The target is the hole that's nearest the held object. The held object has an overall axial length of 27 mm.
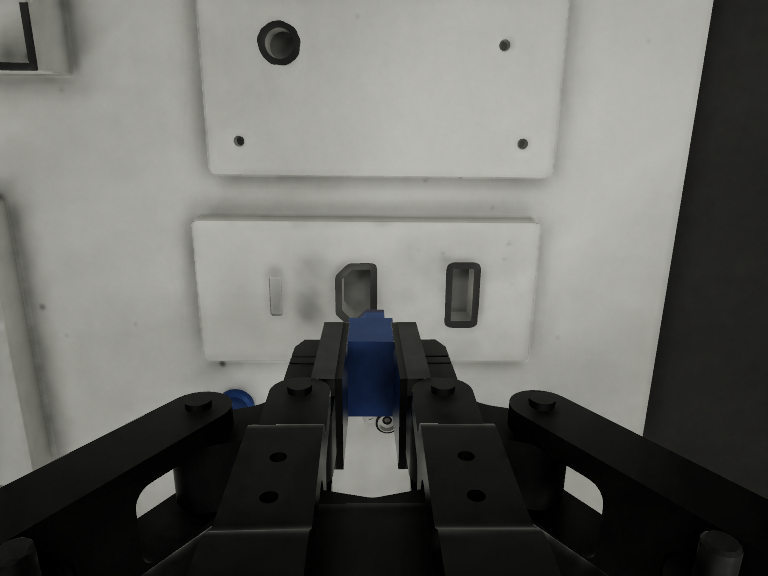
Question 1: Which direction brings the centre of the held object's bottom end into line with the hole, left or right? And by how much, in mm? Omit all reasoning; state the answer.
5 mm left

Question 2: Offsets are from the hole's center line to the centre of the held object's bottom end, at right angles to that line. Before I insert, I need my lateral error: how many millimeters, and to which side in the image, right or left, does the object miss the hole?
5 mm, right

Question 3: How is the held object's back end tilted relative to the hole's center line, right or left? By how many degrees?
0°

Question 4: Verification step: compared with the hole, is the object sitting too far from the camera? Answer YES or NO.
YES

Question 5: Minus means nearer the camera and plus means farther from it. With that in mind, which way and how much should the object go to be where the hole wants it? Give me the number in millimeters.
-3 mm

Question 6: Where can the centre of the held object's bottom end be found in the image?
(370, 337)

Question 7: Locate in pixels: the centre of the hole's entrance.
(356, 295)

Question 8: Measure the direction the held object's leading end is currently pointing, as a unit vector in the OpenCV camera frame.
[-0.02, -0.32, 0.95]

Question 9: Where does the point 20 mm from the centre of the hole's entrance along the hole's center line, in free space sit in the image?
(354, 315)

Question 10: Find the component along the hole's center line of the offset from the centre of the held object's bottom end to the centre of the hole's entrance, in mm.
31

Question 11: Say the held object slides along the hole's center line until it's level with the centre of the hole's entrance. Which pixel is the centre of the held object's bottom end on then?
(370, 303)

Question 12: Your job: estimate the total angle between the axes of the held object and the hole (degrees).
1
